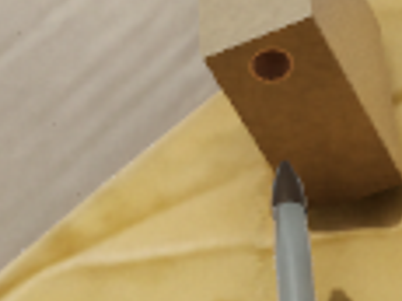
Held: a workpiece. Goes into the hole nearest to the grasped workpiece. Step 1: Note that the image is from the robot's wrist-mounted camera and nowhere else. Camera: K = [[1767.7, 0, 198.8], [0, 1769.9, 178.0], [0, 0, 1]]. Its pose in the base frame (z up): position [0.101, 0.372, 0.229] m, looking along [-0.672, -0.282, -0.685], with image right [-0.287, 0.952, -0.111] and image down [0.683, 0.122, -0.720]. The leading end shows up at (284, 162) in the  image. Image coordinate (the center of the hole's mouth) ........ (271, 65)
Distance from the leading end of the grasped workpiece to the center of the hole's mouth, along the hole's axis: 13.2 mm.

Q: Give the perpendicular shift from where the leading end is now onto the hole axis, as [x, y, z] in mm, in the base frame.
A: [0.2, -0.5, 7.2]

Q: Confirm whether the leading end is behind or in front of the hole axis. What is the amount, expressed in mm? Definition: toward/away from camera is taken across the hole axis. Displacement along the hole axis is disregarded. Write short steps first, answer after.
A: Leading end at (284, 162), hole at (271, 65)
Gap along the axis ≈ 13.2 mm
Pushed straight in, it lands at (279, 102)
Its miss has a component of 37.5 px away from the viewer
Scale that way ≈ 5.18 px/mm
Offset = 37.5 / 5.18 = 7.2 mm
So: behind, 7.2 mm

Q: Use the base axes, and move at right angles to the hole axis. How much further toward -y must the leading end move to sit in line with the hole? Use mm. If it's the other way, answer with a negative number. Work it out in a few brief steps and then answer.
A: Move to the right ≈ -0.6 mm, along [-0.32, 0.95, -0.01]
Move away from the viewer ≈ -7.2 mm, along [0.00, -0.01, -1.00]
y: -0.6 × 0.95 + -7.2 × -0.01 = -0.5 mm
So: 0.5

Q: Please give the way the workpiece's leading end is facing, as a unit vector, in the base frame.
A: [-0.95, -0.31, 0.05]

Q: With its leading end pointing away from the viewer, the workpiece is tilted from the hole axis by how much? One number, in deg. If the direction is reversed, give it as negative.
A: -3

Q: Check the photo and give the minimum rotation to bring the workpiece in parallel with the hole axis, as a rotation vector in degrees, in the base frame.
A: [1, -3, 0]

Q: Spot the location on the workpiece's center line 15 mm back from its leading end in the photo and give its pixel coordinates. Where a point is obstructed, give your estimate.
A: (291, 240)

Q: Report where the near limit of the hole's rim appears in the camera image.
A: (270, 49)

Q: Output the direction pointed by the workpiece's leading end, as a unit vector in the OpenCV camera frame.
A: [-0.03, -0.72, 0.69]

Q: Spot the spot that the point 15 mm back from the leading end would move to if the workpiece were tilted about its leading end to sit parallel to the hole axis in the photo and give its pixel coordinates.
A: (291, 237)
